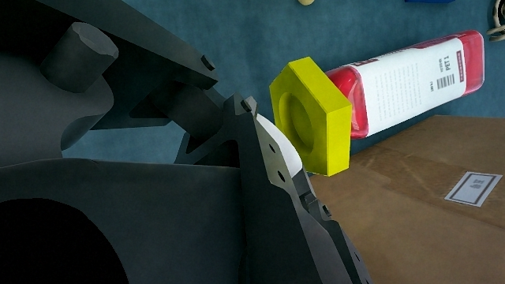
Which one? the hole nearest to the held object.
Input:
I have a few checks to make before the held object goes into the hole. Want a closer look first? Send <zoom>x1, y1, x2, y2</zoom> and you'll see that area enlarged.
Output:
<zoom>210, 40, 400, 230</zoom>
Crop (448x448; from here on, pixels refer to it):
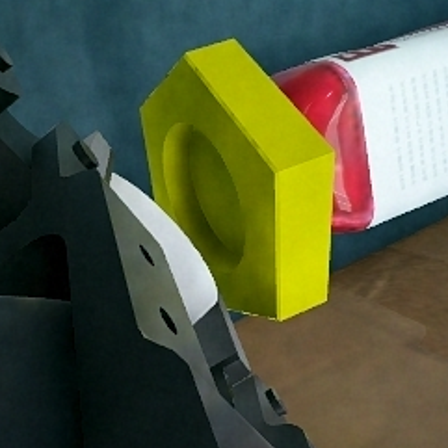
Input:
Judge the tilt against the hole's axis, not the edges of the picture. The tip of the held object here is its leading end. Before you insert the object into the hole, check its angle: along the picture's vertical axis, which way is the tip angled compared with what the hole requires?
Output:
Up
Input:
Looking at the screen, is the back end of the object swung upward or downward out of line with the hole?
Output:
downward
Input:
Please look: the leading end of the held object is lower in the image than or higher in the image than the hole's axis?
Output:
lower
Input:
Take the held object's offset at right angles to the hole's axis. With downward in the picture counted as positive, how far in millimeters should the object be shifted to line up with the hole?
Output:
-5.3 mm
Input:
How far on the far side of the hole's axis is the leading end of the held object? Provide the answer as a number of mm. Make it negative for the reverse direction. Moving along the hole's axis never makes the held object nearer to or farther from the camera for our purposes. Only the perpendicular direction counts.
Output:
-13.1
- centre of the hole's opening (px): (198, 199)
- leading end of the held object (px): (150, 239)
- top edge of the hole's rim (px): (171, 126)
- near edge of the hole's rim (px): (234, 184)
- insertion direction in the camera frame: [0.92, -0.34, 0.19]
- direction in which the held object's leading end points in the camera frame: [0.73, -0.65, 0.20]
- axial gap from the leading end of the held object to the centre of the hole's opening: 20.6 mm
